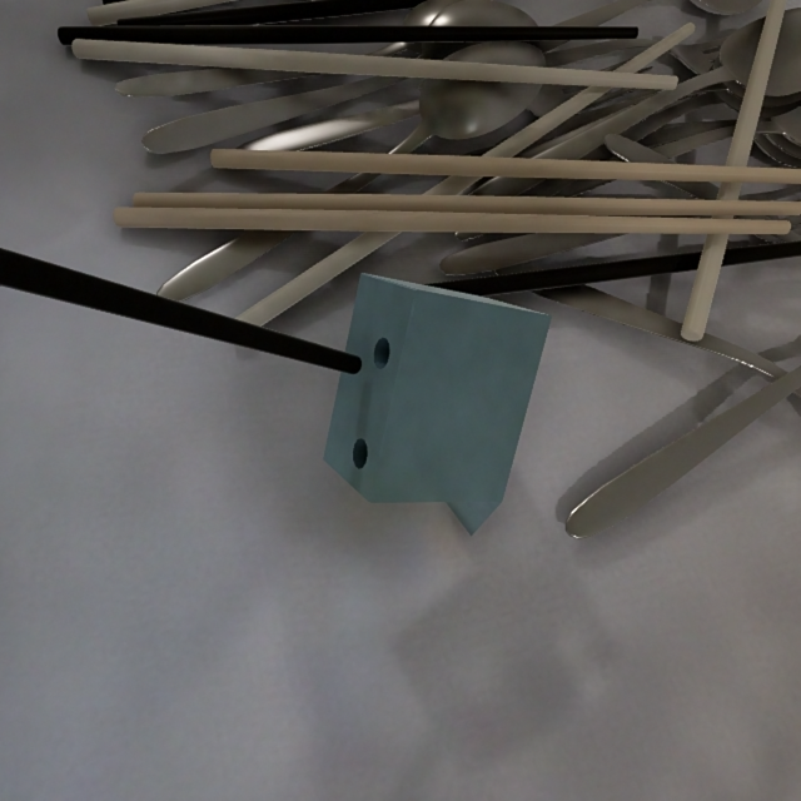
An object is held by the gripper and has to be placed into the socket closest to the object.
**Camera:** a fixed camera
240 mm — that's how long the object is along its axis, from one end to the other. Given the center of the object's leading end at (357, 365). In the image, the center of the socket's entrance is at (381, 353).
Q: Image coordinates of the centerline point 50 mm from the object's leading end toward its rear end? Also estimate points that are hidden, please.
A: (145, 307)
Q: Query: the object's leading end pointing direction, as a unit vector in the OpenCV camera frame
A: [0.73, 0.18, 0.66]
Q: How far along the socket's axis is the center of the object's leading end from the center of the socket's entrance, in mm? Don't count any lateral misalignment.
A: 3 mm
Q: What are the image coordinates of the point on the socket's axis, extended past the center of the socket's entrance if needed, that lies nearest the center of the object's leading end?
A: (369, 351)
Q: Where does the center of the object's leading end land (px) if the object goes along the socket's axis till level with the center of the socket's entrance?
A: (369, 367)
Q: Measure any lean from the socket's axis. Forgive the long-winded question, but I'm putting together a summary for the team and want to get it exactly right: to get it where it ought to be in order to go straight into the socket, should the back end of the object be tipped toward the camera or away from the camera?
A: Away
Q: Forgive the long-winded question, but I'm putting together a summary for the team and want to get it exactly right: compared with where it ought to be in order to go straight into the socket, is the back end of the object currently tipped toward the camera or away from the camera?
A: Toward
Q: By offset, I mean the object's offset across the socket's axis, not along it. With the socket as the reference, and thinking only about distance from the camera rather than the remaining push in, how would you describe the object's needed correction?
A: Closer to the camera
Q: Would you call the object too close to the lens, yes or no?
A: No
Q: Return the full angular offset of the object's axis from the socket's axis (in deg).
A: 11.7°
